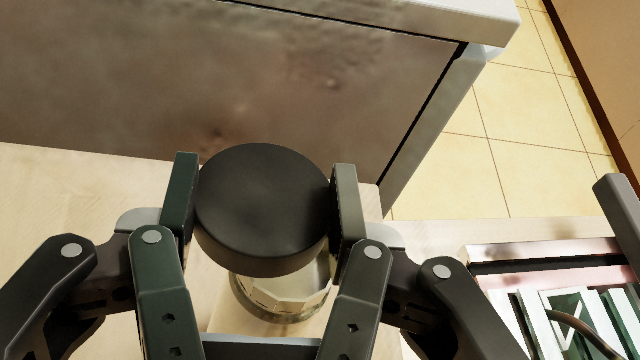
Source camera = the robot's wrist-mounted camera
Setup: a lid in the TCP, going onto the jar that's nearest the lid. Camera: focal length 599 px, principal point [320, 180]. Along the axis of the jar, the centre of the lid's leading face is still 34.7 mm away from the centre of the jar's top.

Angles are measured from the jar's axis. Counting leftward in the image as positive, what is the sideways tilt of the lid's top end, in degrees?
5.2°
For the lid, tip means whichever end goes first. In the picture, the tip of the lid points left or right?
right
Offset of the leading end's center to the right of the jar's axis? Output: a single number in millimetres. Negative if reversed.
-15.5
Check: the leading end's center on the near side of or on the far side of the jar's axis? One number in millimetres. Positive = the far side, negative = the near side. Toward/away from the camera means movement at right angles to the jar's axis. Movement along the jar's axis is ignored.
-12.1
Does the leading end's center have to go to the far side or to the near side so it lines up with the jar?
far side
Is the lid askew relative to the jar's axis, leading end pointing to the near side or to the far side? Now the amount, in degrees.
near side, 0.4°
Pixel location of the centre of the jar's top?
[290, 255]
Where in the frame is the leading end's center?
[260, 218]
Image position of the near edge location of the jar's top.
[273, 298]
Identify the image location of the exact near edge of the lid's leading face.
[235, 274]
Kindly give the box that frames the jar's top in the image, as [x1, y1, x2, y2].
[240, 212, 337, 301]
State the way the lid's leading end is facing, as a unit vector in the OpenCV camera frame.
[-0.18, 0.61, 0.77]
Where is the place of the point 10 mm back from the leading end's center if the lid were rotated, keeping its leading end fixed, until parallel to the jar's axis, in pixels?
[266, 202]
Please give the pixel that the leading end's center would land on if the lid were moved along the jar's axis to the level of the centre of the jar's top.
[243, 264]
